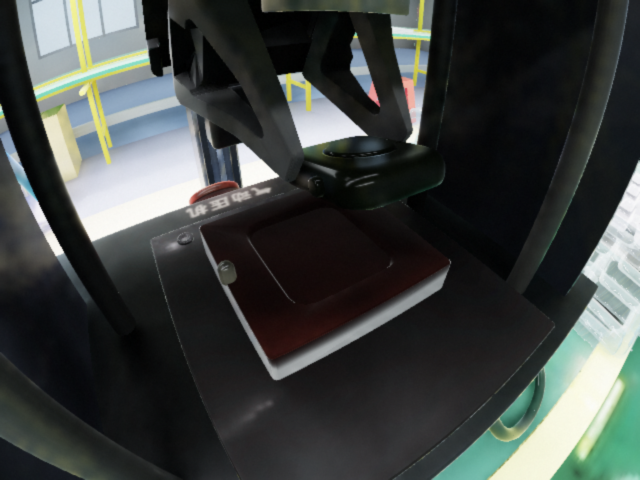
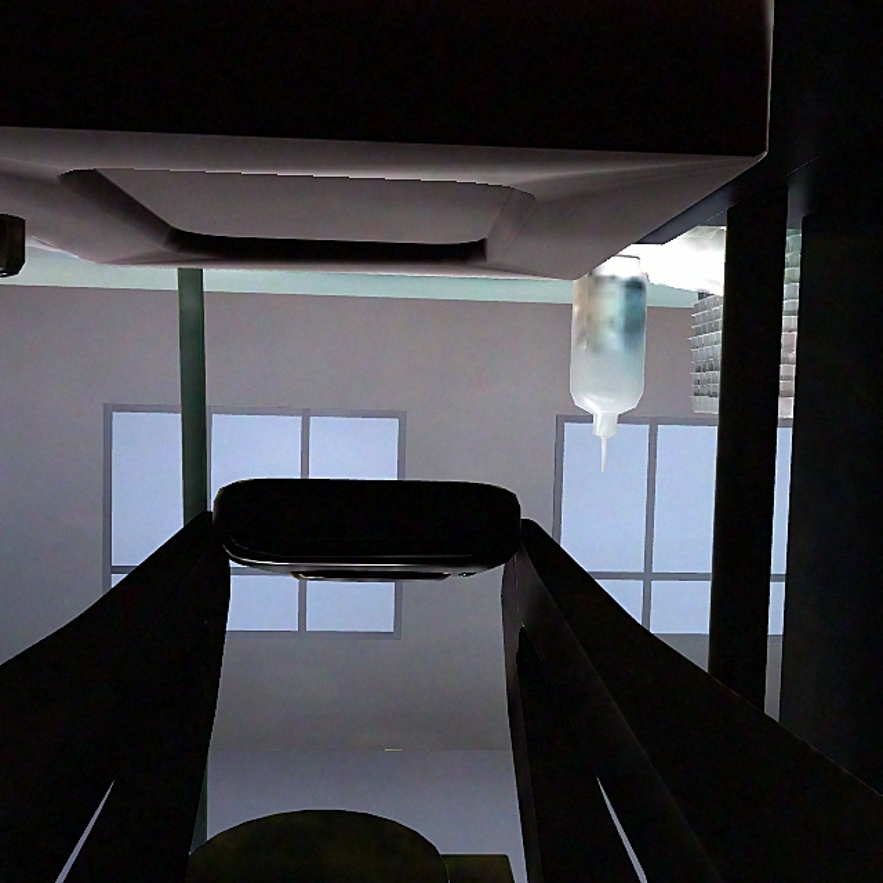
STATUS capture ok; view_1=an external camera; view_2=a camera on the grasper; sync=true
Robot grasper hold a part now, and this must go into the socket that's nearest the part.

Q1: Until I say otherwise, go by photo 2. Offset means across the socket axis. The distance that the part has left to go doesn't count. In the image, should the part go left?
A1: Yes
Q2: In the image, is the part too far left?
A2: No
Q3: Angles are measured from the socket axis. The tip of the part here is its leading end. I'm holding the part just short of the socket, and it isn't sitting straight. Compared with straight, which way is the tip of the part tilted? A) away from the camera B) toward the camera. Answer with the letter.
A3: A
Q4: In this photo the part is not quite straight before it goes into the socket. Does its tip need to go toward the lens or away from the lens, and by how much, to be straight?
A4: Toward the lens, 13°
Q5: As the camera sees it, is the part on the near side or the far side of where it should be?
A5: the far side
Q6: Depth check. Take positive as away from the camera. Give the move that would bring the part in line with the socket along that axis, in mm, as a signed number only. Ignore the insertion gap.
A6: -16
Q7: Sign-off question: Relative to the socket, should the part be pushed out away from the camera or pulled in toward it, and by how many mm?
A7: In toward the camera, 16 mm
